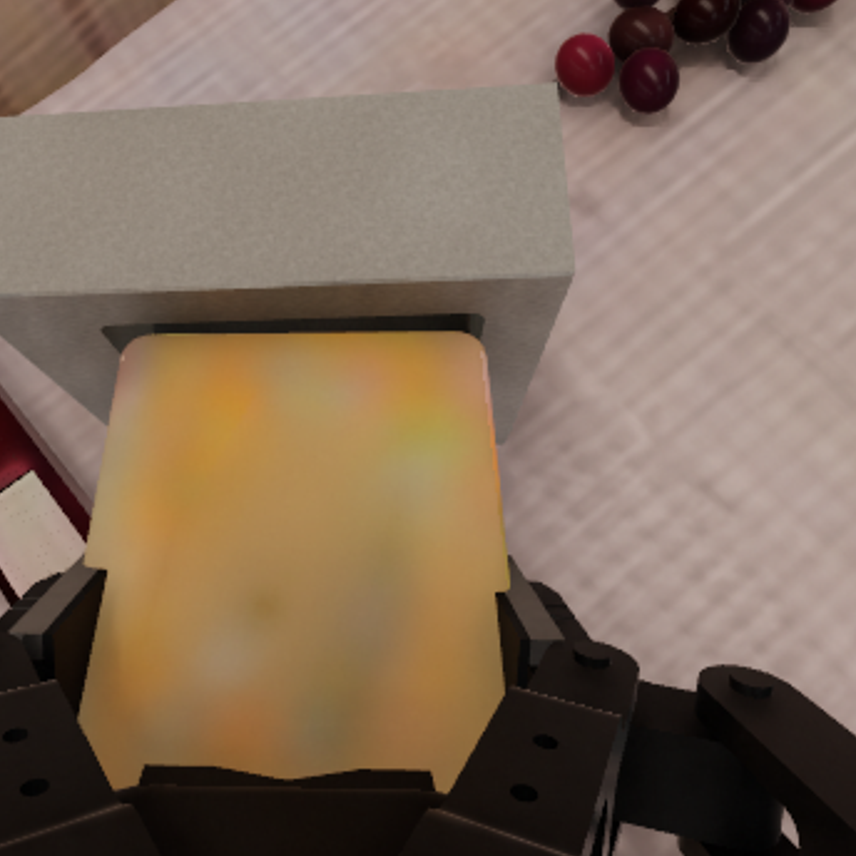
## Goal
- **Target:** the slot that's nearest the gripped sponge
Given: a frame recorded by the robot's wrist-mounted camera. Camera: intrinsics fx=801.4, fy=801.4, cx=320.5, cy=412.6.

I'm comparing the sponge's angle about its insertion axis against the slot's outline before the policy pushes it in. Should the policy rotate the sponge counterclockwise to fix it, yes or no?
Yes.

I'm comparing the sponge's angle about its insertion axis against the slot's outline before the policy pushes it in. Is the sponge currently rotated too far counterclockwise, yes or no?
No.

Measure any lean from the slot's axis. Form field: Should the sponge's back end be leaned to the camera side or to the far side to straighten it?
The back end should be leaned 12.5° to the far side.

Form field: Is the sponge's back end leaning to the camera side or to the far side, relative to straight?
The back end leans 12.5° to the camera side.

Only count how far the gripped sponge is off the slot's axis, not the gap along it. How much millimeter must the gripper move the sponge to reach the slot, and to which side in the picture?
2.0 mm to the left

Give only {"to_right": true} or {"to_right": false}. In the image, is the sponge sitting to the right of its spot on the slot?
{"to_right": true}

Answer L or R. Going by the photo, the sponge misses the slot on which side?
R
